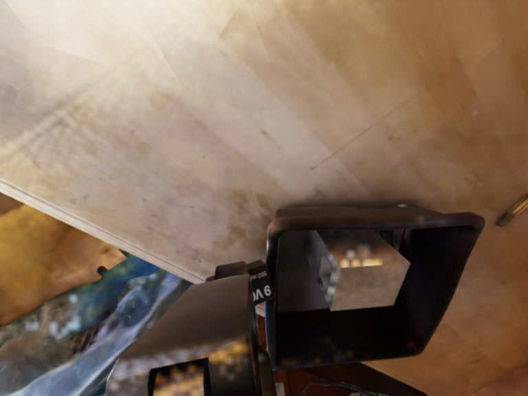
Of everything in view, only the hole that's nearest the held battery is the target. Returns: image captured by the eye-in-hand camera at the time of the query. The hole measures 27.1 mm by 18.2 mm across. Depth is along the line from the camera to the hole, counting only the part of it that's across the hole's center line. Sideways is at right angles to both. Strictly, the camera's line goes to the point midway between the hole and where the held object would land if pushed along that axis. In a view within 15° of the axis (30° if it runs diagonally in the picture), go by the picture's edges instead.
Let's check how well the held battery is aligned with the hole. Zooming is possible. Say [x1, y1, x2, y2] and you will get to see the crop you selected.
[230, 210, 340, 320]
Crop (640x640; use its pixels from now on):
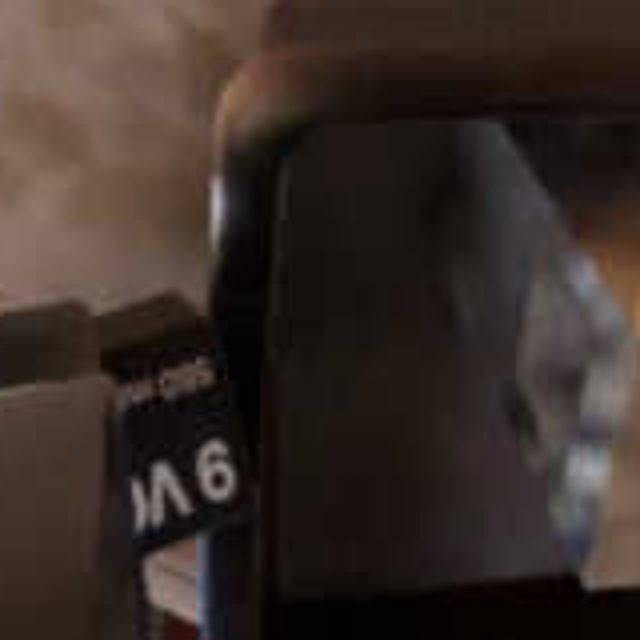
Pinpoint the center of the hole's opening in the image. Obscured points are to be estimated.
[552, 352]
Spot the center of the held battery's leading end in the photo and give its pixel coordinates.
[219, 393]
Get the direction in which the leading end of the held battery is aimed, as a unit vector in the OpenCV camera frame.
[0.93, -0.22, 0.31]
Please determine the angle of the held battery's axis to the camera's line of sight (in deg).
77
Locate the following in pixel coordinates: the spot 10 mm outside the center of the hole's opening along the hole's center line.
[482, 357]
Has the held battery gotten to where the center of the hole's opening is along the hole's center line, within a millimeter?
No
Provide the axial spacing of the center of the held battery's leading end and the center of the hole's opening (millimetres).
46.1
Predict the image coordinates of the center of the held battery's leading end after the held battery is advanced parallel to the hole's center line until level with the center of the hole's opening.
[551, 370]
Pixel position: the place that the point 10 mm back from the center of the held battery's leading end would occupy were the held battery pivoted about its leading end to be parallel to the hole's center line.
[144, 398]
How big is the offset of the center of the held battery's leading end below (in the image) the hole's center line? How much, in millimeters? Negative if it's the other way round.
2.3
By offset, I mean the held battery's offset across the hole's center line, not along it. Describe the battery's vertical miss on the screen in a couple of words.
Too far down
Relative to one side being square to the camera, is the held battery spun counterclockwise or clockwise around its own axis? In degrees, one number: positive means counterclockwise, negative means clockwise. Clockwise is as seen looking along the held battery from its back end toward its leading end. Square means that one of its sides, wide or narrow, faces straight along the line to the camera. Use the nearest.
-24
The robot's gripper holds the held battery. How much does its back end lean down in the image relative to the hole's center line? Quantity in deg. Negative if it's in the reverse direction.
15
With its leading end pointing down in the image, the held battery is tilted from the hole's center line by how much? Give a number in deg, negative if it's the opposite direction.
-15
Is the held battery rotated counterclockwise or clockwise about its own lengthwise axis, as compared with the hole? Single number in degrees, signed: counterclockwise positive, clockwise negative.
24
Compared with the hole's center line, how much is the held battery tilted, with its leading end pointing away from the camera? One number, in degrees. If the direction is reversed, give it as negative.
7
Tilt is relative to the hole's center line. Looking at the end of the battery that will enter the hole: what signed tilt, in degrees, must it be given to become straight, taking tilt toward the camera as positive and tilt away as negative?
7°
